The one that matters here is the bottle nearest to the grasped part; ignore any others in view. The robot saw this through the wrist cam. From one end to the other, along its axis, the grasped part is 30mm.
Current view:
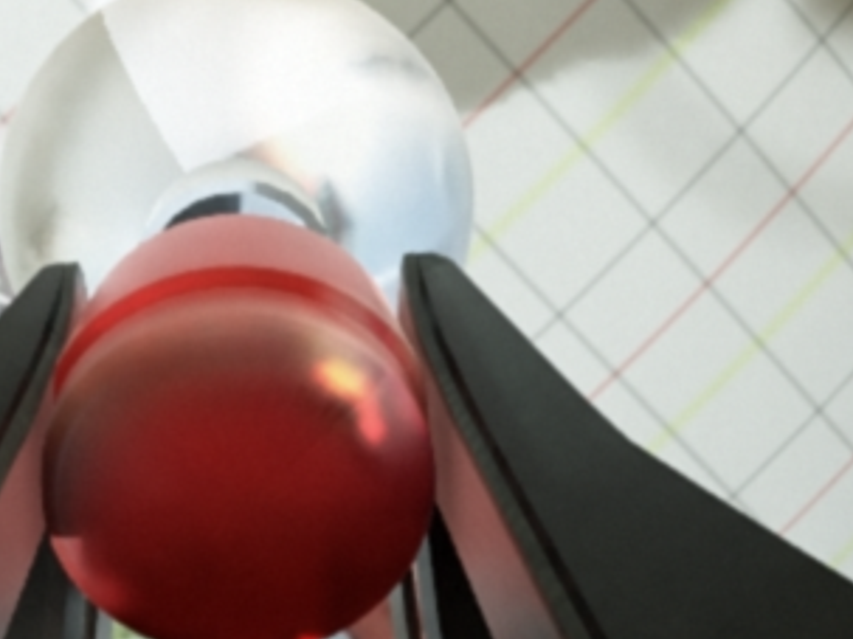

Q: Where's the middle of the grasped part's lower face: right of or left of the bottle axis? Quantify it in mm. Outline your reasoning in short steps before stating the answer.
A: Leading end at x=238, y=366, bottle at x=235, y=277
Gap along the axis ≈ 26.5 mm
Pushed straight on, it lands at x=238, y=291
Its miss has a component of 2.7 px right
Scale that way ≈ 9.16 px/mm
Offset = 2.7 / 9.16 = 0.3 mm
Answer: Right, 0.3 mm
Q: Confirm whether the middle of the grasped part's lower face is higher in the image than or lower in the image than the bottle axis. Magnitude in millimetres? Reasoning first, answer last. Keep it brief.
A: Leading end at x=238, y=366, bottle at x=235, y=277
Gap along the axis ≈ 26.5 mm
Pushed straight on, it lands at x=238, y=291
Its miss has a component of 14.1 px down in the image
Scale that way ≈ 8.73 px/mm
Offset = 14.1 / 8.73 = 1.6 mm
Answer: Lower, 1.6 mm
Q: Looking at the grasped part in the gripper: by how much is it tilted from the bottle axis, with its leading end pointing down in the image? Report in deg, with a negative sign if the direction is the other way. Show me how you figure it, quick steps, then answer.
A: Leading end at x=238, y=366
30 mm back along its center line: x=238, y=507
If it were straight, that would be at x=239, y=510
The difference has a component of 2.6 px up in the image
At about 13.96 px/mm, that's 2.6 / 13.96 = 0.2 mm
Its rear end leans asin(0.2 / 30) = 0° that way
Answer: 0
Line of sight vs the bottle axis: 14°
